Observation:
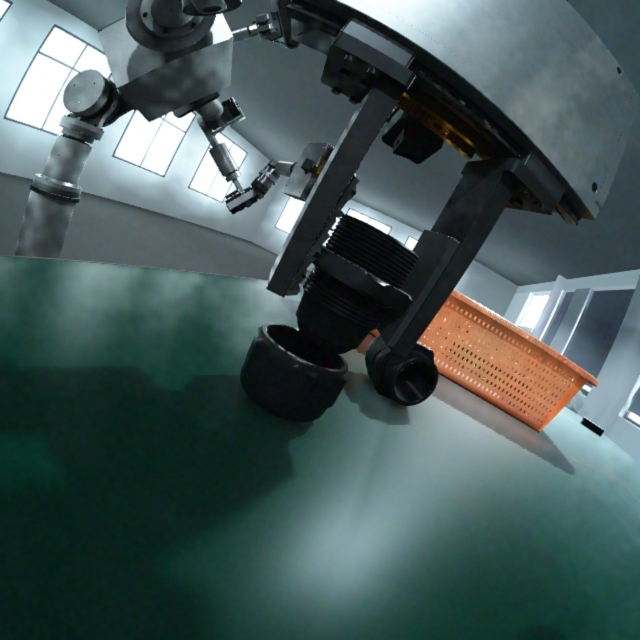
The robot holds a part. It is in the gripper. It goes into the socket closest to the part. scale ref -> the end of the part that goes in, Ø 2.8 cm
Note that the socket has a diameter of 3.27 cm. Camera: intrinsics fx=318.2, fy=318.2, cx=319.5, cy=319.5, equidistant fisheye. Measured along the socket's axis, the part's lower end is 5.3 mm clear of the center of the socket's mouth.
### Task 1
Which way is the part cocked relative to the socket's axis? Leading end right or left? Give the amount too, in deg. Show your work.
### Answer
Leading end at x=321, y=339
30 mm back along its center line: x=360, y=271
If it were straight, that would be at x=357, y=269
The difference has a component of 3.5 px right
At about 2.69 px/mm, that's 3.5 / 2.69 = 1.3 mm
Its top leans asin(1.3 / 30) = 2° that way, so its leading end points left
Answer: left, 2°
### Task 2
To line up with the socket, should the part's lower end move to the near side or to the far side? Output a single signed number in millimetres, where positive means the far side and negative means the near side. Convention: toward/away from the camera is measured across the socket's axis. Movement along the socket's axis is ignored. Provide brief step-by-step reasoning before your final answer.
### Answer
Leading end at x=321, y=339, socket at x=305, y=345
Gap along the axis ≈ 5.3 mm
Pushed straight in, it lands at x=315, y=350
Its miss has a component of 0.3 px to the near side
Scale that way ≈ 0.71 px/mm
Offset = 0.3 / 0.71 = 0.4 mm
Answer: 0.4
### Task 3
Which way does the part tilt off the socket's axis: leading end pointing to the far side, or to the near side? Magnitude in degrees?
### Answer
far side, 2°
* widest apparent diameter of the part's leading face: 58 px
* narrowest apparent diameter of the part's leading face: 16 px
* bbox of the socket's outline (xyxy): [267, 324, 343, 368]
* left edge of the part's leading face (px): x=296, y=324
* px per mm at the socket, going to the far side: 0.7
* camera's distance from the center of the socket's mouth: 12.5 cm
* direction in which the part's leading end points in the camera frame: [-0.48, 0.85, 0.23]
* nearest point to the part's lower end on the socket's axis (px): x=311, y=334
